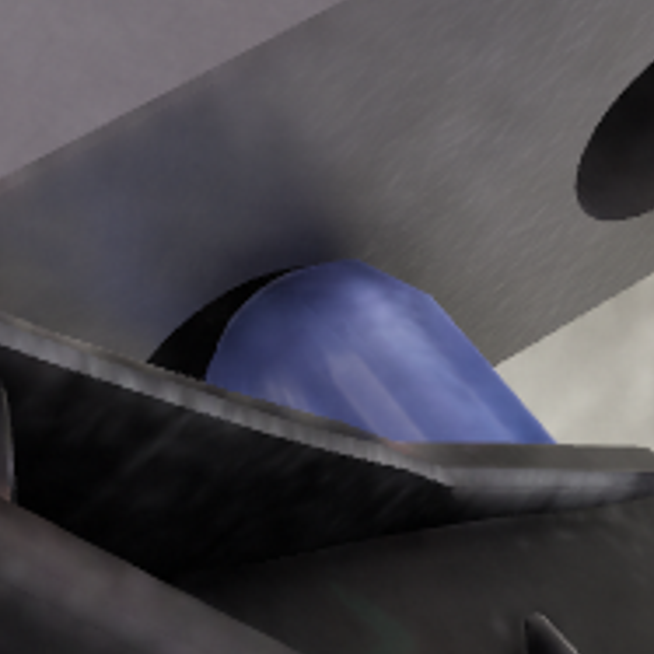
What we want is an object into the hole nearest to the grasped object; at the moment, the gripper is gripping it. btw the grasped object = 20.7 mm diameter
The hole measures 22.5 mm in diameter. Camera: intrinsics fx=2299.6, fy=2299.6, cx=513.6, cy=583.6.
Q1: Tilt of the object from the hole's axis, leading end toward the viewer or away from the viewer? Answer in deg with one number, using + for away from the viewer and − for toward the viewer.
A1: -5.1
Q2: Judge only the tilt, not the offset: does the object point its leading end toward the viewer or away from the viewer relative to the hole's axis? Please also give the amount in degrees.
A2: 5.1 degrees toward
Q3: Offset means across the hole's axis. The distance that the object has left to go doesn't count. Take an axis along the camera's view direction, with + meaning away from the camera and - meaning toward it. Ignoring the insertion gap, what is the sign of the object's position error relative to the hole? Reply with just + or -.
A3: -
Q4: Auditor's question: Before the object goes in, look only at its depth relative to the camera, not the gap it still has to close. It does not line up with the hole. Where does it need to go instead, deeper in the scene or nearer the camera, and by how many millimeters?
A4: Deeper in the scene, 4.7 mm
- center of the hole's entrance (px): x=240, y=371
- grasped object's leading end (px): x=273, y=315
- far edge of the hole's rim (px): x=282, y=422
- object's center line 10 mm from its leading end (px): x=349, y=406
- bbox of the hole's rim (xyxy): [118, 266, 356, 470]
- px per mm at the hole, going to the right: 12.4
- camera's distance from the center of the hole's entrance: 18.7 cm
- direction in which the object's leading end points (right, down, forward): [-0.62, -0.74, 0.28]
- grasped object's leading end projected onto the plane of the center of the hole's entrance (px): x=269, y=310
